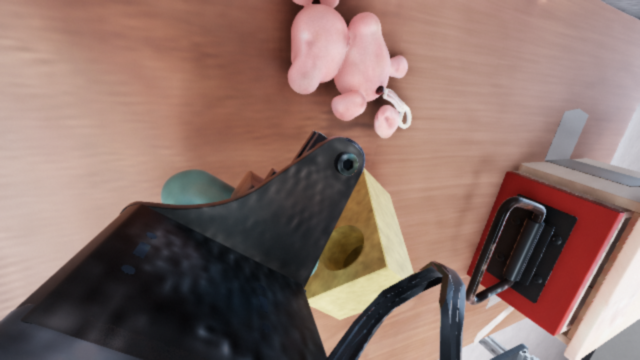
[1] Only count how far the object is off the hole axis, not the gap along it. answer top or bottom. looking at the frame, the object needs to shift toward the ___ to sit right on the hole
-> top

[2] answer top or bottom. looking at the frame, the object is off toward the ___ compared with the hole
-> bottom

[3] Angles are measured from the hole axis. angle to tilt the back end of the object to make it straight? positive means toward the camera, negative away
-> +21°

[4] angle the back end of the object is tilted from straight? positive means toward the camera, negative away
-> -21°
